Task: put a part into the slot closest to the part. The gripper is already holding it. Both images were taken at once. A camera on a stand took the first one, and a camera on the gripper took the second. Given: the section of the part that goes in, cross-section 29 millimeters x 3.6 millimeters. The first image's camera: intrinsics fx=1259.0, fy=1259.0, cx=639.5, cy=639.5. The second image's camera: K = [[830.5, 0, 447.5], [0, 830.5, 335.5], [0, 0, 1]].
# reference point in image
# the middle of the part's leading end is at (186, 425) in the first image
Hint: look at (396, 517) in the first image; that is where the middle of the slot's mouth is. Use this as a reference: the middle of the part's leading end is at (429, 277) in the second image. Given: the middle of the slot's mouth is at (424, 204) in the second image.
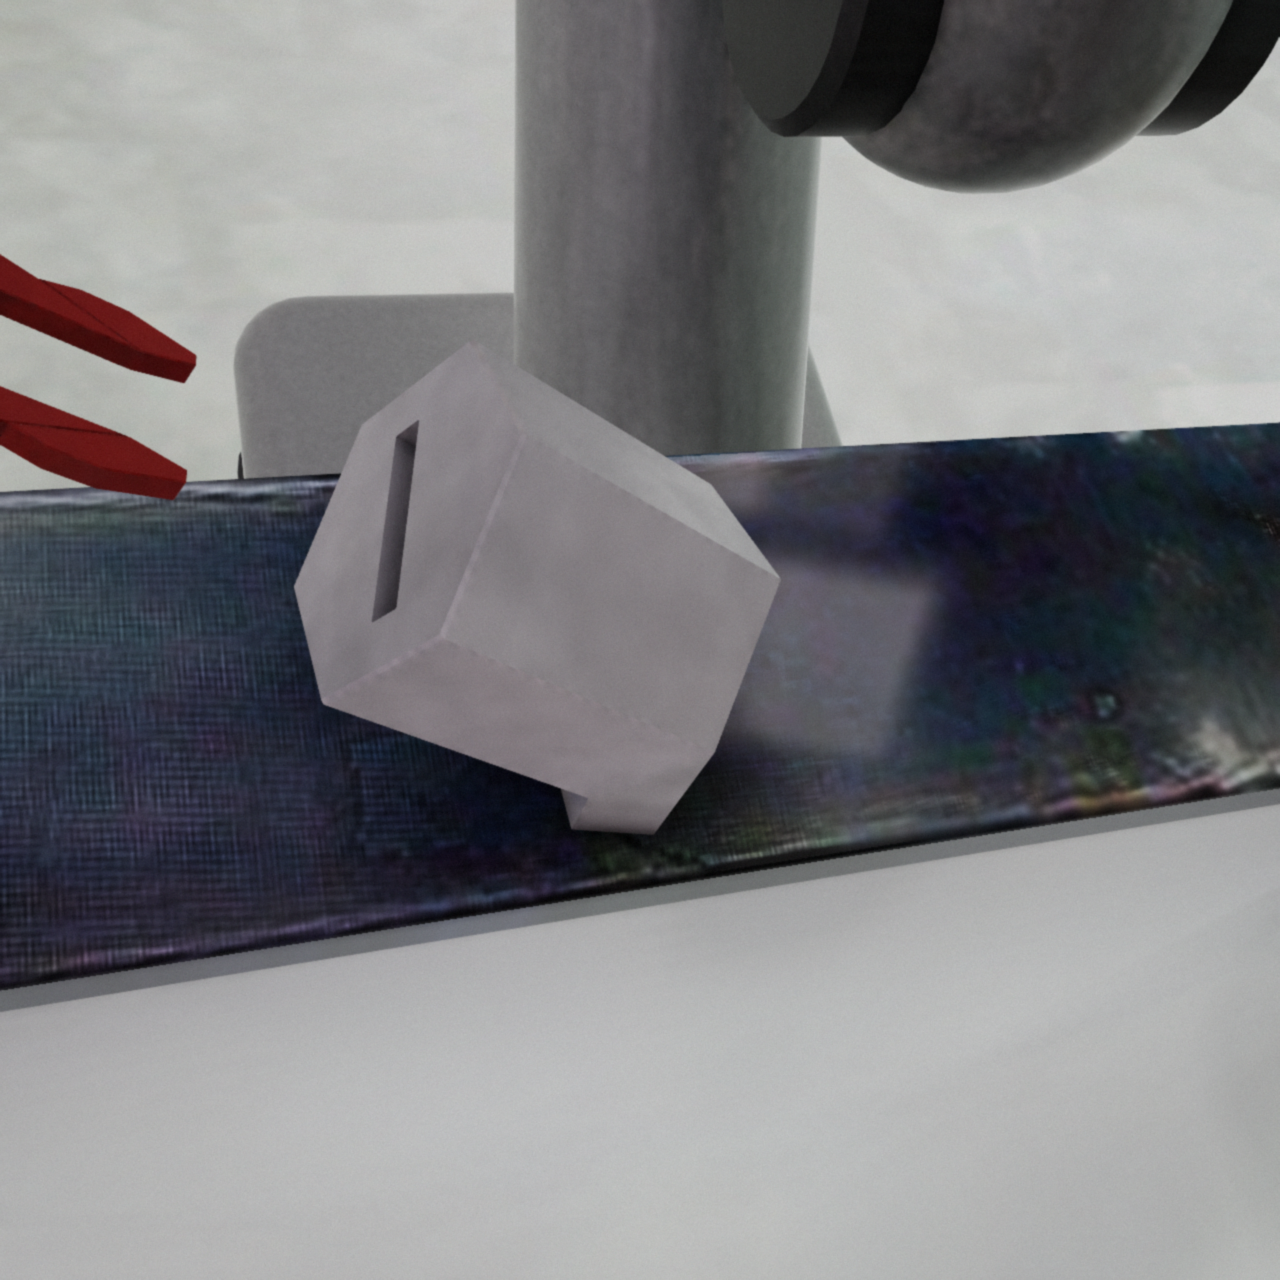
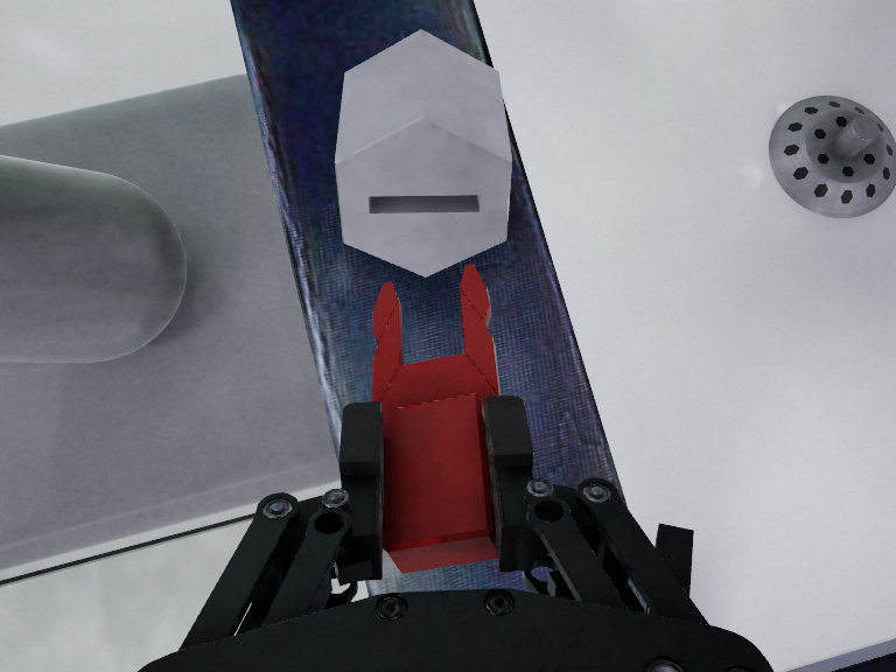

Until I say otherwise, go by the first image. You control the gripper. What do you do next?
Tilt the part's tail end 3° toward the top of the picture and 2° toward the viewer, pivoting on its leading end. Roll it 15° clockwise, as seen from its tail end. Shift the part 0.9 mm toward the top of the picture. Then guide it straight in.

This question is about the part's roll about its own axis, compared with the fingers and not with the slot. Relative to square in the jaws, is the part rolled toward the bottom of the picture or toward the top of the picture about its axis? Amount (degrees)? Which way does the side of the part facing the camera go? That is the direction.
15° up
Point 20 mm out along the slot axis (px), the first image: (267, 456)
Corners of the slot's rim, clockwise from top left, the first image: (396, 436), (419, 419), (396, 608), (371, 623)
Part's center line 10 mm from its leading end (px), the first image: (104, 391)
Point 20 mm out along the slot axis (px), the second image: (425, 249)
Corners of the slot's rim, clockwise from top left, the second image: (368, 196), (480, 195), (479, 211), (369, 213)
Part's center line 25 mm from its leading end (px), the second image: (433, 353)
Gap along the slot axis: 31.0 mm
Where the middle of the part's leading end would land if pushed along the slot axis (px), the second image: (427, 204)
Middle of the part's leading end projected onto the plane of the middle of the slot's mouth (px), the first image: (394, 523)

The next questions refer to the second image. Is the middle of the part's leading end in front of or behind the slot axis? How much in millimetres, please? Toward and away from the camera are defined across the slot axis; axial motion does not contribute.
0.2 mm behind

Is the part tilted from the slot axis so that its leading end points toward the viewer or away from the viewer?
Toward
